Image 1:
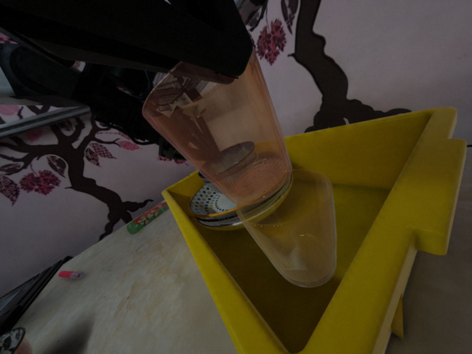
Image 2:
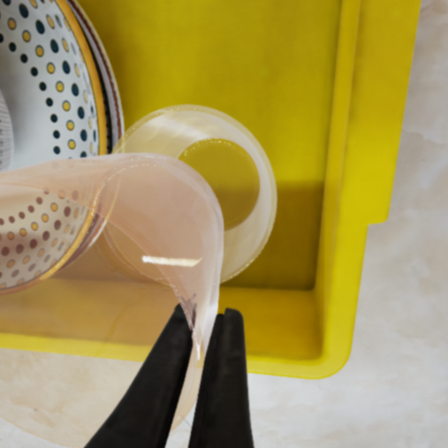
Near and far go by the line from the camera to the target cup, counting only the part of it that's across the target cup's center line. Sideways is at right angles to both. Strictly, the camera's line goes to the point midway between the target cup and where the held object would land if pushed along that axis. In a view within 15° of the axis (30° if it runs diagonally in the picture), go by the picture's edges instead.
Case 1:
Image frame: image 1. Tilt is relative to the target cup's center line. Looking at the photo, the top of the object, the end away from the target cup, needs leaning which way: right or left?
right
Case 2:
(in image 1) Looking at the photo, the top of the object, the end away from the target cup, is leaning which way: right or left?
left
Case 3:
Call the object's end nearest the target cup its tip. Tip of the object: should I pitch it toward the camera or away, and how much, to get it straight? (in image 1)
Toward, 4°
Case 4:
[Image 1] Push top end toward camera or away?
away
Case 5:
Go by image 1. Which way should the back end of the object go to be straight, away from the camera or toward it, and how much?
Away from the camera, 4 degrees.
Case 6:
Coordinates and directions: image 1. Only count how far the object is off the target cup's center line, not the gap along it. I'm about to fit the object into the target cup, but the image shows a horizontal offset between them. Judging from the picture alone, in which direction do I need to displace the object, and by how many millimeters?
Right, 11.7 mm.
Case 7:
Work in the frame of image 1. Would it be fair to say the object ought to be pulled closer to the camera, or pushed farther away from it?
pulled
